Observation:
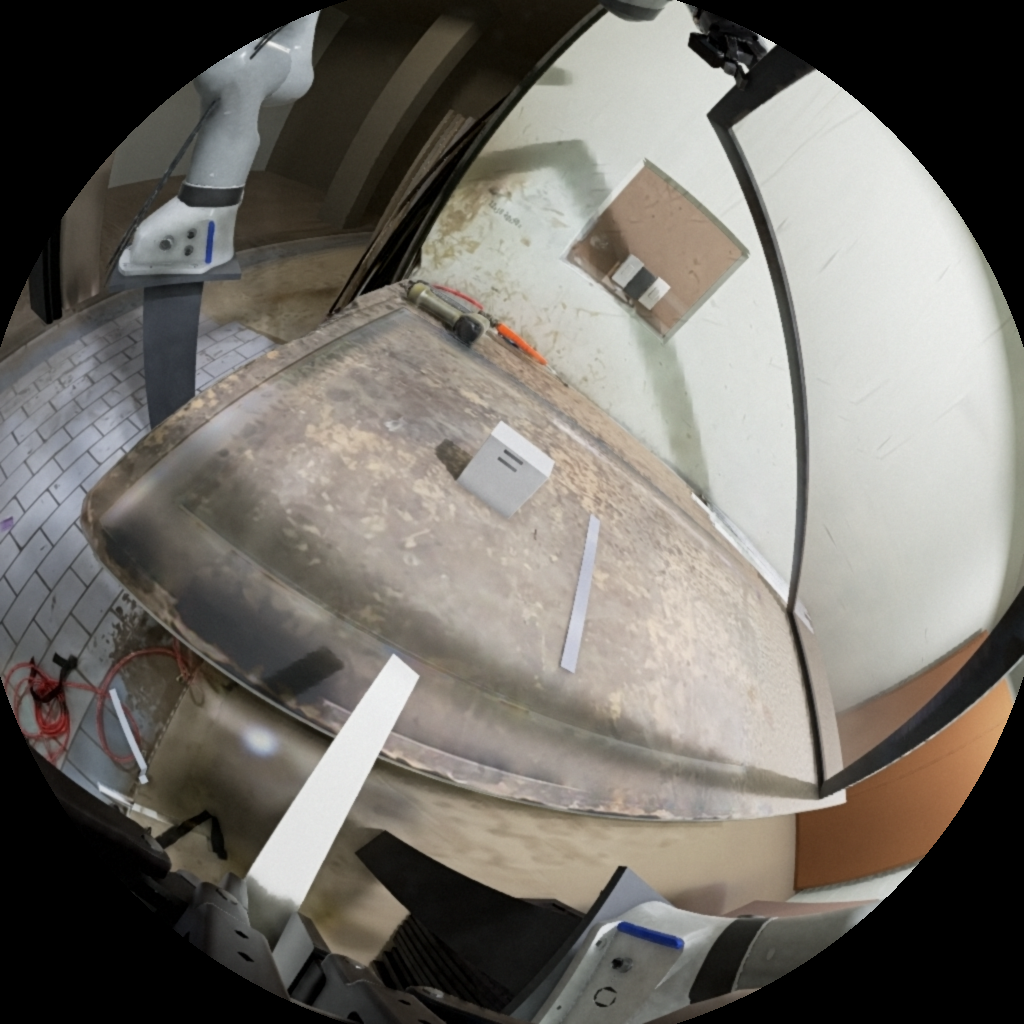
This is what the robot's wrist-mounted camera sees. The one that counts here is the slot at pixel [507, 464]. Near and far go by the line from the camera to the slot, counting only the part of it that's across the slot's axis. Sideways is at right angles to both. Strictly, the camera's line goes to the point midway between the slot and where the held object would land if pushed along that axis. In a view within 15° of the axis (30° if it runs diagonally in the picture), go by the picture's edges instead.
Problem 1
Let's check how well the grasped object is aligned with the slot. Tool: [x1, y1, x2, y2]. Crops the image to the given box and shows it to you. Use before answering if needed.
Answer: [200, 340, 660, 800]
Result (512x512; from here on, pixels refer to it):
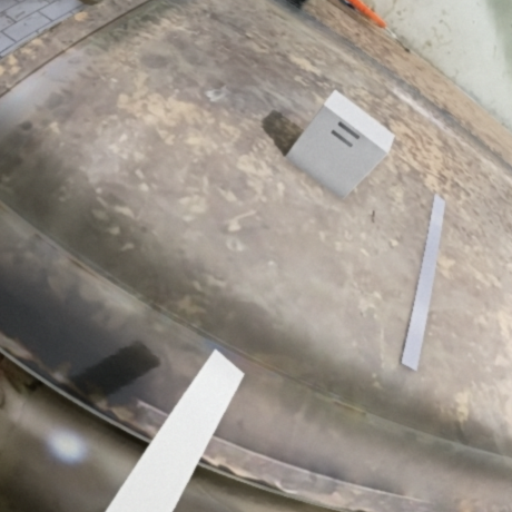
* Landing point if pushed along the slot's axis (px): (352, 131)
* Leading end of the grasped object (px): (229, 362)
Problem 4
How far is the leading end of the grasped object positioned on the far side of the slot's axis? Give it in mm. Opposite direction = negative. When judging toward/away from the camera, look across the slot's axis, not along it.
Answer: -13.2
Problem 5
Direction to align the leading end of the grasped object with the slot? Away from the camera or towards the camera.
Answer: Away
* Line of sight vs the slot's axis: 35°
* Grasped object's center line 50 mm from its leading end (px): (195, 419)
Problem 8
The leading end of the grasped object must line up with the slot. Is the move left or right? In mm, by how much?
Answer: Left, 5.7 mm
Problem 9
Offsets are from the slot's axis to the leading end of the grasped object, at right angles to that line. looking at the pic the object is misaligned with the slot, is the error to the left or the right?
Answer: to the right
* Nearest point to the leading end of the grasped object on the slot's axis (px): (216, 364)
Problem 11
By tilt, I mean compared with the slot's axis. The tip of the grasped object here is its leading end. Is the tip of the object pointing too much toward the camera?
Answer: No
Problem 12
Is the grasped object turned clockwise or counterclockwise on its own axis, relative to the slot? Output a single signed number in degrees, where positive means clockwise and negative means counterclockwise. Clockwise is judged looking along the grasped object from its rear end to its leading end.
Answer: 5
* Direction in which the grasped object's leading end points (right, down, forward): [0.07, -0.17, 0.98]
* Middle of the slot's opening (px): (341, 138)
